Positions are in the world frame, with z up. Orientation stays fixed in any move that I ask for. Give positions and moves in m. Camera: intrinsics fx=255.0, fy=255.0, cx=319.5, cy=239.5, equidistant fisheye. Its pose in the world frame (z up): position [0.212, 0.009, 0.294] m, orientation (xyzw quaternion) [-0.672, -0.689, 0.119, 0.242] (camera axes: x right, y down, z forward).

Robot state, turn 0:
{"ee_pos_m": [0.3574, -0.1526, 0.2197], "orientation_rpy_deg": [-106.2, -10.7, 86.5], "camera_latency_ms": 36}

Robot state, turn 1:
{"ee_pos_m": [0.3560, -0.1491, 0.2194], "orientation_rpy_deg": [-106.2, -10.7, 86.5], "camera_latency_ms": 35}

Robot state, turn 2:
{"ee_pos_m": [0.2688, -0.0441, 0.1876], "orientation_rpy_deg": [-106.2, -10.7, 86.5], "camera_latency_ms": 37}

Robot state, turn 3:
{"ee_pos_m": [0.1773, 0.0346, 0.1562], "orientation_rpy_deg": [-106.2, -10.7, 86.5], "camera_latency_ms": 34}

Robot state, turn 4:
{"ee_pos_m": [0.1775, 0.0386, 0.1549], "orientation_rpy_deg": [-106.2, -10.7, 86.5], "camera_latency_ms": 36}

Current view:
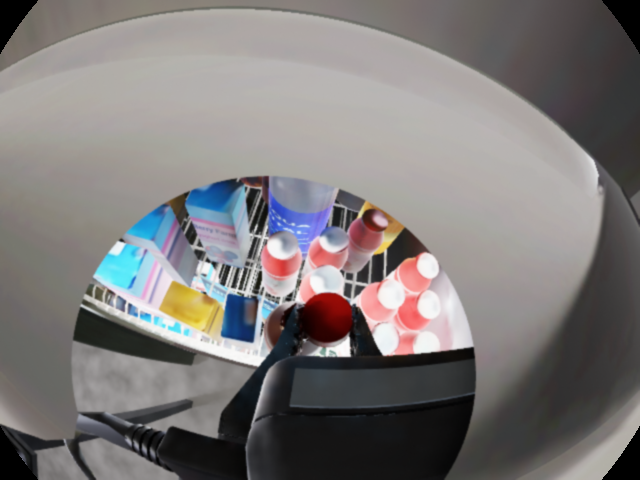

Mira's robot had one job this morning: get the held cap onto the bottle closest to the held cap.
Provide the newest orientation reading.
[-106.2, -10.7, 86.5]
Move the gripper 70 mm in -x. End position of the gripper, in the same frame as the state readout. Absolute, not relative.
[0.1075, 0.0386, 0.1549]
